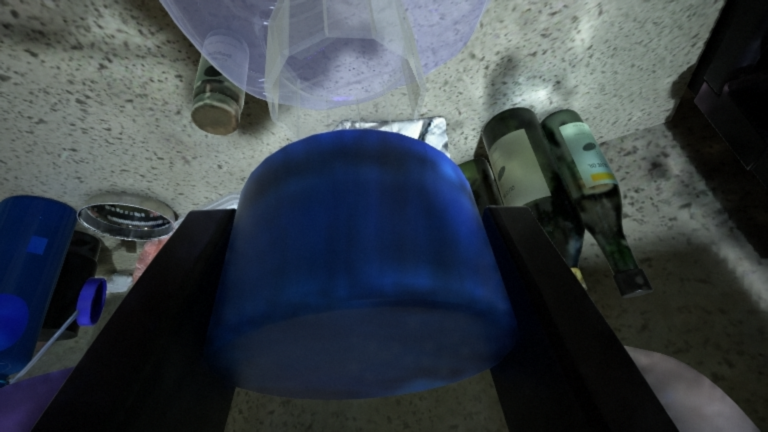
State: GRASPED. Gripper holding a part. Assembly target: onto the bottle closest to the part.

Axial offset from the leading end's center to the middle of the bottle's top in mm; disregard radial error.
29.5 mm

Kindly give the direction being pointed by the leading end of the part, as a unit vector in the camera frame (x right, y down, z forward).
[-0.08, -0.78, 0.62]

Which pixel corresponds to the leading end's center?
[358, 217]

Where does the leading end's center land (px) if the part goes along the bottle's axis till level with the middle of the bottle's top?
[348, 104]

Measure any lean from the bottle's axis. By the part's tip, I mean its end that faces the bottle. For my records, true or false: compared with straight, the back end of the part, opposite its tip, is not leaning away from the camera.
True

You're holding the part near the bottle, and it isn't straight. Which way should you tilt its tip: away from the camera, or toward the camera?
toward

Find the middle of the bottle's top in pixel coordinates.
[348, 105]
